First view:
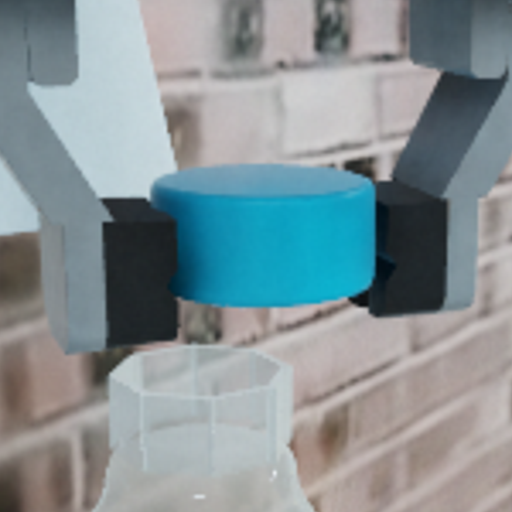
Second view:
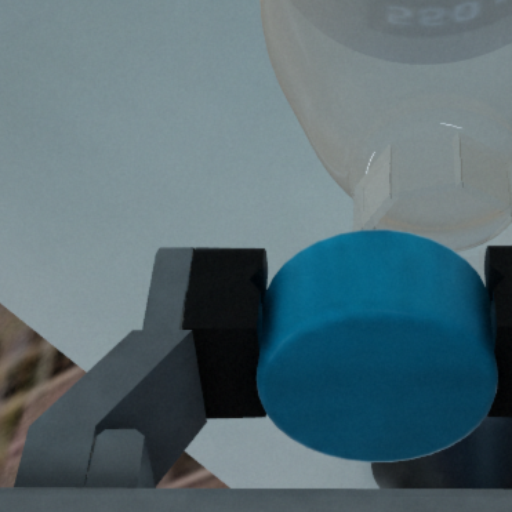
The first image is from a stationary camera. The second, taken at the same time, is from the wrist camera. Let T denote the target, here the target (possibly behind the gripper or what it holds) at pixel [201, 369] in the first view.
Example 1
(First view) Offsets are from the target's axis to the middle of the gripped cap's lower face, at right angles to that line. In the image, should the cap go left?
Yes
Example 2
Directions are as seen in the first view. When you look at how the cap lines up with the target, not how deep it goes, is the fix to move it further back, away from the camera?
No
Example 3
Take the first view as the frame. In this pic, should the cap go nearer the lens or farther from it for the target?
Nearer
